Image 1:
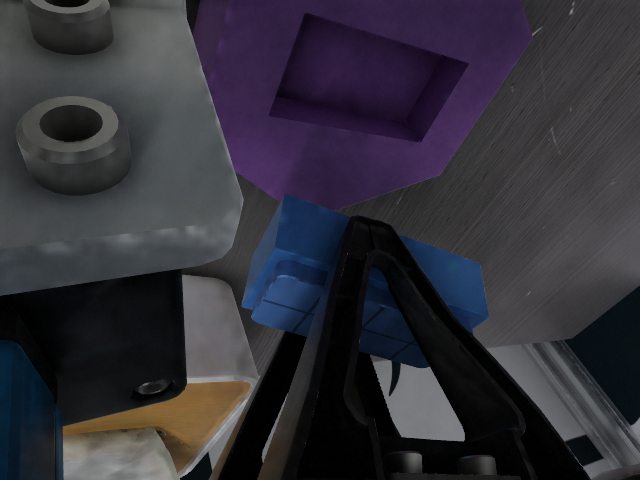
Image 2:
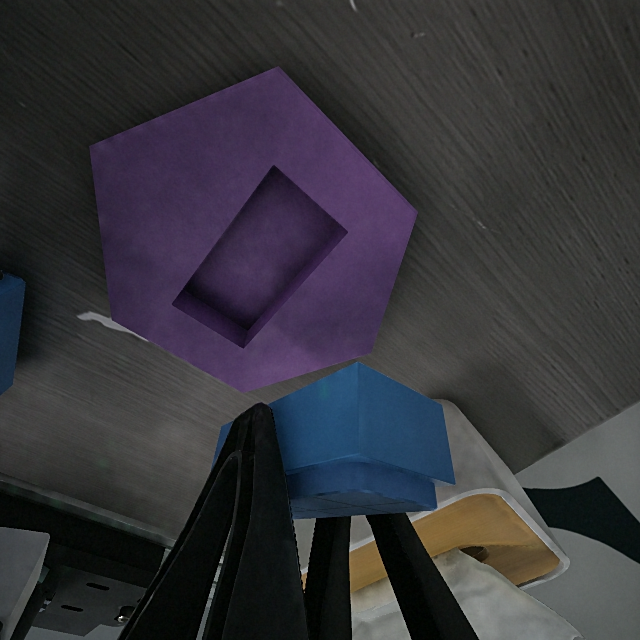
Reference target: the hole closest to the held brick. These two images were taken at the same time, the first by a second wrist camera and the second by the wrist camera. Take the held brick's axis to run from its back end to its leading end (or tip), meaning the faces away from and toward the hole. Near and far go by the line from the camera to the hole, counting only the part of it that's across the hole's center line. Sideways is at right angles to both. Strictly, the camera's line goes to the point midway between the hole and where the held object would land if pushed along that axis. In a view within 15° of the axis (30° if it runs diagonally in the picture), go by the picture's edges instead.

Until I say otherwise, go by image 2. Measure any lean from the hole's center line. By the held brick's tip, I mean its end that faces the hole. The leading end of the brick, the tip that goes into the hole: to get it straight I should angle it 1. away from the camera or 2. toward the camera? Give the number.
1
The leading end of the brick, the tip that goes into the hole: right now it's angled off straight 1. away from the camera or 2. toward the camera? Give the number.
2
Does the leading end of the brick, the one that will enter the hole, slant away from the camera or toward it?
toward
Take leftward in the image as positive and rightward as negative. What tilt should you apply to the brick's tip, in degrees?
4°
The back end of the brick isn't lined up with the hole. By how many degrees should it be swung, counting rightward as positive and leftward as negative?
+4°
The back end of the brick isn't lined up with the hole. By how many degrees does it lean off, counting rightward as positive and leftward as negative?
-4°
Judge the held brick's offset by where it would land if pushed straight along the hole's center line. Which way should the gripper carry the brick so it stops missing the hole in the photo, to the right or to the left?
It should carry it to the left.
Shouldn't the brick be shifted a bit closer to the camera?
Yes
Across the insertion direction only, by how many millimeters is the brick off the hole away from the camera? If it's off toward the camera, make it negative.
+26.5 mm
